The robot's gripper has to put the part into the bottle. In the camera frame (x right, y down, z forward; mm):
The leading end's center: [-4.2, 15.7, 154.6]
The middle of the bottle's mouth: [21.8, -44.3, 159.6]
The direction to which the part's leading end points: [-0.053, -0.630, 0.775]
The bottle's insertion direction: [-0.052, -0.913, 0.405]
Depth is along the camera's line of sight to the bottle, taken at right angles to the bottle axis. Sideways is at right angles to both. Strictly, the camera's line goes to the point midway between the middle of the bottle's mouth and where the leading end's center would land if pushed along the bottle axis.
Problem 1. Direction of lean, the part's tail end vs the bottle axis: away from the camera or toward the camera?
toward
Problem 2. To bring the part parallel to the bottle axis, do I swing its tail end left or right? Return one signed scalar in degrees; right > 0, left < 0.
-3
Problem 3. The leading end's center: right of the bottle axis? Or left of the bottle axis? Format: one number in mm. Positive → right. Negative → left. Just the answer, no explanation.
-30.6
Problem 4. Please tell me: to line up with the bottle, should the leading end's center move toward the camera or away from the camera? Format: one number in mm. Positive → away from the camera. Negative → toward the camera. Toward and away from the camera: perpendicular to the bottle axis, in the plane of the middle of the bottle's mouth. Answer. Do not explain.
-17.0
